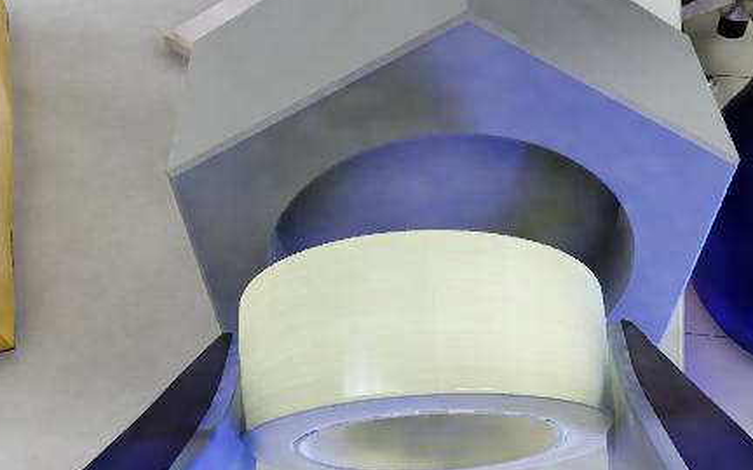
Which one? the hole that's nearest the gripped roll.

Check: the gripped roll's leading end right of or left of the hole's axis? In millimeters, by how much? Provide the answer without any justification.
left, 4 mm
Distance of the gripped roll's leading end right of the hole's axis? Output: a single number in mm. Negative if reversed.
-4
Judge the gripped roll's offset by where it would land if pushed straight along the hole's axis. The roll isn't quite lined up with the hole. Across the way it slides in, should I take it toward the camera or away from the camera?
away
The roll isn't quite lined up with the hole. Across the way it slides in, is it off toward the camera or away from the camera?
toward
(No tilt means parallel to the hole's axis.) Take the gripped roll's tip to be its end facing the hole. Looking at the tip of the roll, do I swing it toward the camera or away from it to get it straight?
Away
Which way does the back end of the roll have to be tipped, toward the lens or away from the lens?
Toward the lens
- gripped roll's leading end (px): (423, 312)
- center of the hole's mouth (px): (453, 279)
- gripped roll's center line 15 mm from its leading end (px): (430, 425)
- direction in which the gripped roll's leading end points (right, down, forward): [-0.06, -0.95, 0.32]
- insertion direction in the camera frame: [-0.06, -0.82, 0.57]
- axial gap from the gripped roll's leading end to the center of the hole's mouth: 9 mm
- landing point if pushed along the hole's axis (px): (420, 258)
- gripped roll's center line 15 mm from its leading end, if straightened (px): (429, 411)
